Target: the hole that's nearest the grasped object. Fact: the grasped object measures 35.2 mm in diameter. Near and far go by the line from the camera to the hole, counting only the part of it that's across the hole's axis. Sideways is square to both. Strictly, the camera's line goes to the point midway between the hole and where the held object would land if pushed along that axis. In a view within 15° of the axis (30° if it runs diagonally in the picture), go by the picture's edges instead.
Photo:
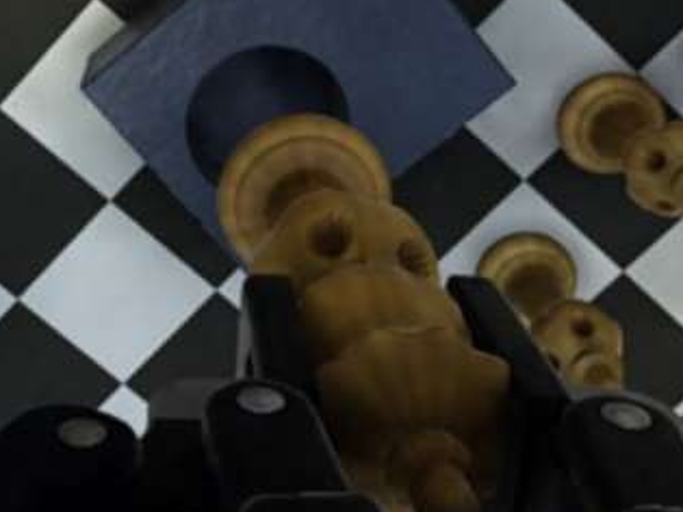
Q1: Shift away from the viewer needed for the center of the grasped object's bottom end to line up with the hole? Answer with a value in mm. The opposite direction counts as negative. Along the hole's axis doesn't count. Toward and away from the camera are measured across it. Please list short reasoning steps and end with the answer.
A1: Leading end at (301,194), hole at (267,126)
Gap along the axis ≈ 33.3 mm
Pushed straight in, it lands at (284,149)
Its miss has a component of 27.6 px away from the viewer
Scale that way ≈ 4.1 px/mm
Offset = 27.6 / 4.1 = 6.7 mm
So: -6.7

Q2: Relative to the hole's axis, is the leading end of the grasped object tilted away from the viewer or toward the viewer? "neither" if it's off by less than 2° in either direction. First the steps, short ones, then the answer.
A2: Leading end at (301,194)
50 mm back along its center line: (337,285)
If it were straight, that would be at (338,291)
The difference has a component of 6.0 px toward the viewer
At about 5.62 px/mm, that's 6.0 / 5.62 = 1.1 mm
Its tail end leans asin(1.1 / 50) = 1° that way, so its leading end points away from the viewer
So: neither

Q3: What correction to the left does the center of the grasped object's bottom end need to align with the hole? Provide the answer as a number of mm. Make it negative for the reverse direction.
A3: +1.9
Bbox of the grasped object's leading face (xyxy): [217, 112, 387, 274]
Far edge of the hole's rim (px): (294,199)
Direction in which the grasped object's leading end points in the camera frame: [0.03, -0.26, 0.96]
